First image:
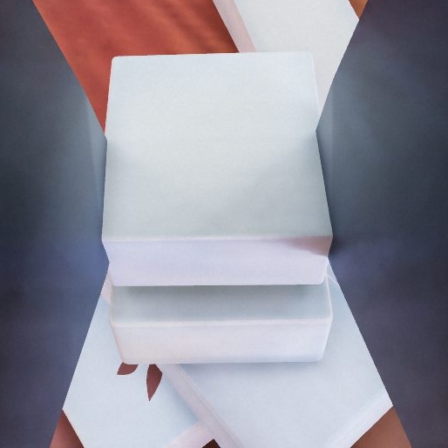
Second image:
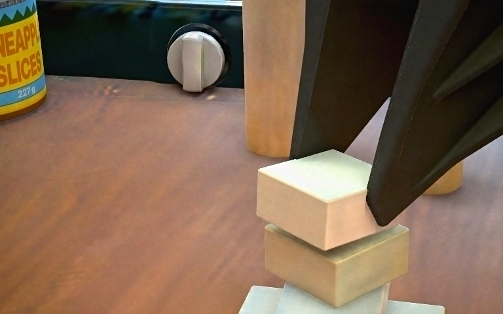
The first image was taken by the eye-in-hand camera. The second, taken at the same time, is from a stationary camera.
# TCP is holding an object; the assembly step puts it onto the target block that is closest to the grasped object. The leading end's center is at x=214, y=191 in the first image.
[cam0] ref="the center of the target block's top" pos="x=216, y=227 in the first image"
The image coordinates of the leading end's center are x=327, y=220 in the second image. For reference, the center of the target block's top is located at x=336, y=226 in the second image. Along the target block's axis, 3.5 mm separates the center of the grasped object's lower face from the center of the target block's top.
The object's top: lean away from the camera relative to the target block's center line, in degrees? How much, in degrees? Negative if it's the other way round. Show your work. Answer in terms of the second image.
Leading end at x=327, y=220
10 mm back along its center line: x=329, y=188
If it were straight, that would be at x=327, y=189
The difference has a component of 0.7 px away from the camera
At about 1.5 px/mm, that's 0.7 / 1.5 = 0.5 mm
Its top leans asin(0.5 / 10) = 3° that way, so its leading end points towards the camera
=> 3
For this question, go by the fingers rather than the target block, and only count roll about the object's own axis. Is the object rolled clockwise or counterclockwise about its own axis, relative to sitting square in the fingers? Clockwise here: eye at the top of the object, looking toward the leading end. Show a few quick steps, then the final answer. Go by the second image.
Across its leading end, its midline runs from x=288, y=233 to x=363, y=208
Square in the fingers, that would run from x=289, y=233 to x=362, y=208
So it's rolled about 2° clockwise
=> clockwise
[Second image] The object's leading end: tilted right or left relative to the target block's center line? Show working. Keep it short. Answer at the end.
Leading end at x=327, y=220
10 mm back along its center line: x=329, y=188
If it were straight, that would be at x=327, y=189
The difference has a component of 2.0 px right
At about 3.55 px/mm, that's 2.0 / 3.55 = 0.6 mm
Its top leans asin(0.6 / 10) = 3° that way, so its leading end points left
=> left
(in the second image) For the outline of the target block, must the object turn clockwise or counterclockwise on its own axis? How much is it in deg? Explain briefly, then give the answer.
Across its leading end, its midline runs from x=288, y=233 to x=363, y=208
Matched to the target block, that would run from x=289, y=233 to x=362, y=208
So it's rolled about 1° clockwise
=> 1 deg counterclockwise
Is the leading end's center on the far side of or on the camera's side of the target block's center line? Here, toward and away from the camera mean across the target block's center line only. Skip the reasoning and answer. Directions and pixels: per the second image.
camera's side
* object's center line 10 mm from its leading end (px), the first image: x=213, y=155
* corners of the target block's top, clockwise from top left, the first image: x=119, y=150, x=308, y=143, x=336, y=321, x=106, y=327
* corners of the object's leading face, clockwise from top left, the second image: x=255, y=215, x=329, y=193, x=399, y=225, x=324, y=251
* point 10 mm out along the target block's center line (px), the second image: x=337, y=195
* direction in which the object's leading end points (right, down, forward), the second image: [-0.03, 0.94, 0.35]
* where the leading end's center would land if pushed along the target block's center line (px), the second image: x=327, y=231
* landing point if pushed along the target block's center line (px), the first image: x=215, y=204
